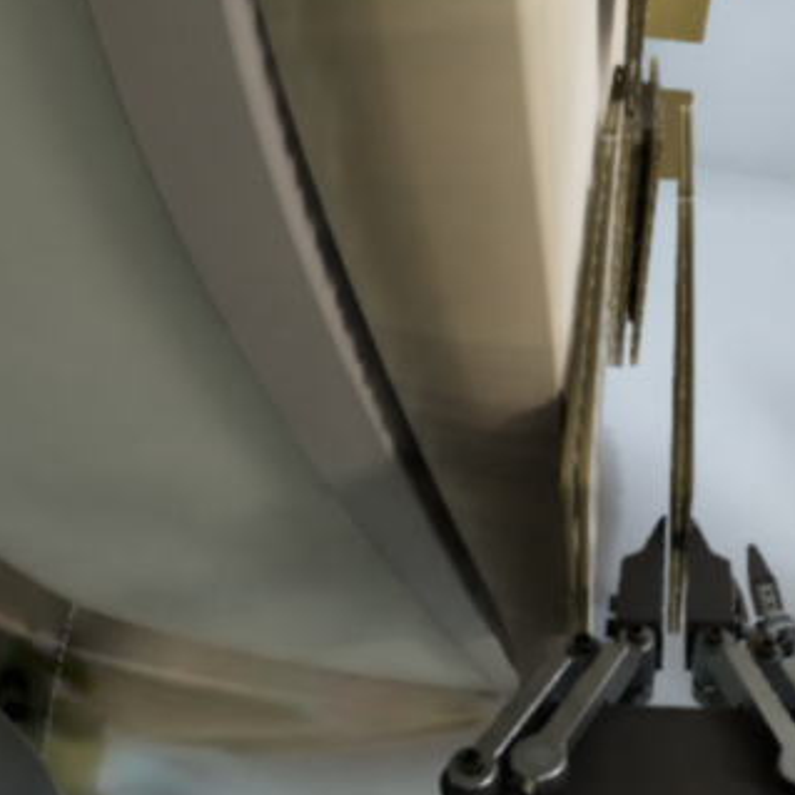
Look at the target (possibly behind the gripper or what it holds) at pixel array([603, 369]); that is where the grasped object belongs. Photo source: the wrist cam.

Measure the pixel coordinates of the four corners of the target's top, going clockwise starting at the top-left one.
(627, 62), (590, 709), (591, 477), (606, 339)
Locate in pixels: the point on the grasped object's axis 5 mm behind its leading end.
(683, 375)
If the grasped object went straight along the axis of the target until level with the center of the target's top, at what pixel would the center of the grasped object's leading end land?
(603, 371)
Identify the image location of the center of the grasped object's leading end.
(673, 375)
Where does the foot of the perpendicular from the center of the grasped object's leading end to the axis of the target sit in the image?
(672, 373)
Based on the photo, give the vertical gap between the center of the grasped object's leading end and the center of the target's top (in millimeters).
34
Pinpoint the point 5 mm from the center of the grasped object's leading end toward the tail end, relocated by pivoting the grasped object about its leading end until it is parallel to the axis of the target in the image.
(683, 375)
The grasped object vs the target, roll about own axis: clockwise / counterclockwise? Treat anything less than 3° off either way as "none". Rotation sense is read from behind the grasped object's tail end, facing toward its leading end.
Counterclockwise
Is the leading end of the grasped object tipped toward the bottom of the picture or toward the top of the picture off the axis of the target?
Down
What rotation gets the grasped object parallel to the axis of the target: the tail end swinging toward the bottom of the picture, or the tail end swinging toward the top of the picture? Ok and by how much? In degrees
2° down
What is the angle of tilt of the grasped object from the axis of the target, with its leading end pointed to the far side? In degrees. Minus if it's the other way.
6
